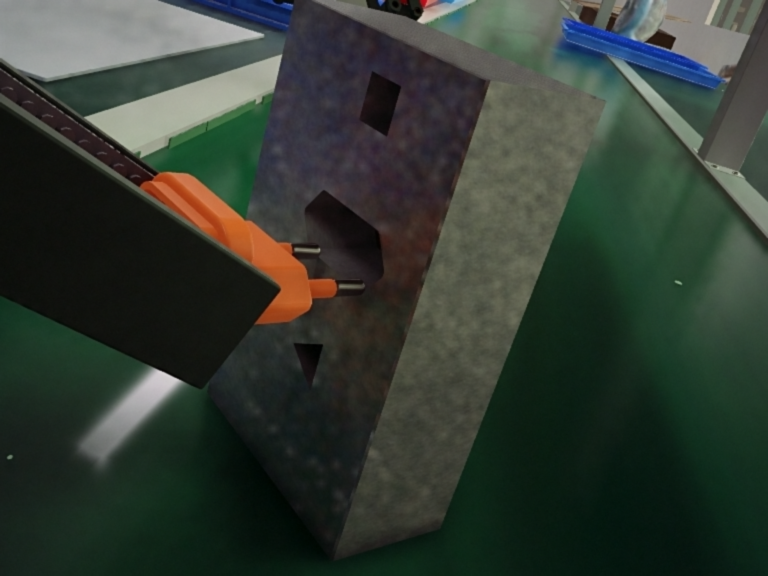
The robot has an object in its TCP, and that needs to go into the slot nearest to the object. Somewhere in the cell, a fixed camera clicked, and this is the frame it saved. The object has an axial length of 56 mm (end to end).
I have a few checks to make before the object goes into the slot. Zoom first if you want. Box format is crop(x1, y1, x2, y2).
crop(160, 130, 450, 420)
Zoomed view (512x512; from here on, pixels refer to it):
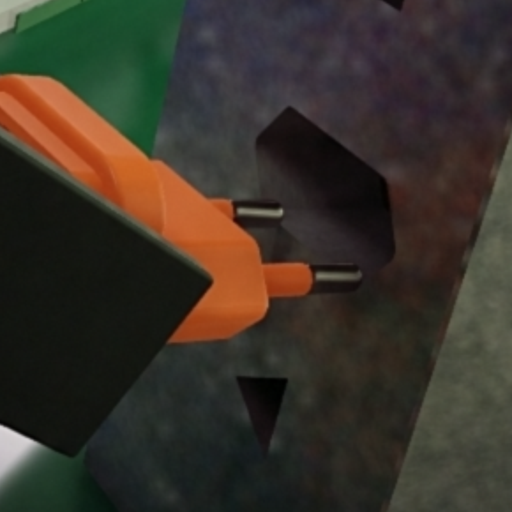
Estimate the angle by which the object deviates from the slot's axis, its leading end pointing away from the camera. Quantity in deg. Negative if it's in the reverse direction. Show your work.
Leading end at (315, 244)
20 mm back along its center line: (191, 247)
If it were straight, that would be at (183, 247)
The difference has a component of 7.6 px nearer to the camera
At about 4.16 px/mm, that's 7.6 / 4.16 = 1.8 mm
Its tail end leans asin(1.8 / 20) = 5° that way, so its leading end points further from the camera
Final answer: 5
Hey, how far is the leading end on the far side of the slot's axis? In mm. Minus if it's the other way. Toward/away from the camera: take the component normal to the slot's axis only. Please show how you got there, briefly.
Leading end at (315, 244), slot at (320, 194)
Gap along the axis ≈ 1.3 mm
Pushed straight in, it lands at (324, 244)
Its miss has a component of 2.5 px nearer to the camera
Scale that way ≈ 4.41 px/mm
Offset = 2.5 / 4.41 = 0.6 mm
Final answer: -0.6
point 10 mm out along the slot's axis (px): (257, 194)
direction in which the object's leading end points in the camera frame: [0.72, -0.03, 0.69]
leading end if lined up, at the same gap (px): (312, 194)
